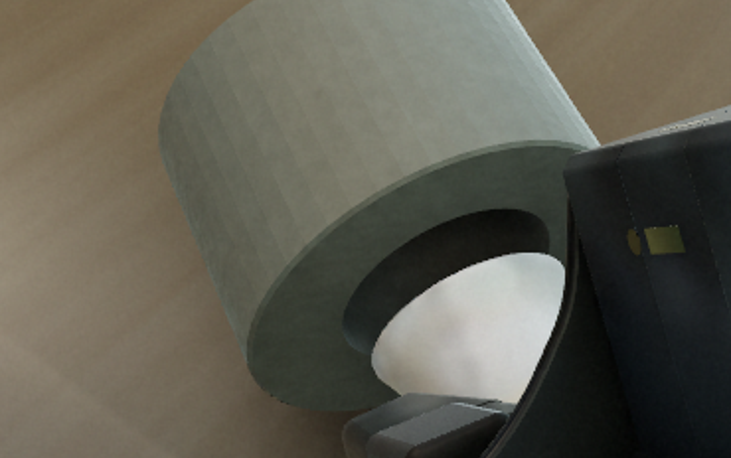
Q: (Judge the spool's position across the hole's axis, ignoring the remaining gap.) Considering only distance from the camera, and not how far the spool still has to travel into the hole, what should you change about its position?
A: Move it farther from the camera
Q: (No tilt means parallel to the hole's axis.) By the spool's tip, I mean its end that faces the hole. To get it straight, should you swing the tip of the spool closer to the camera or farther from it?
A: farther
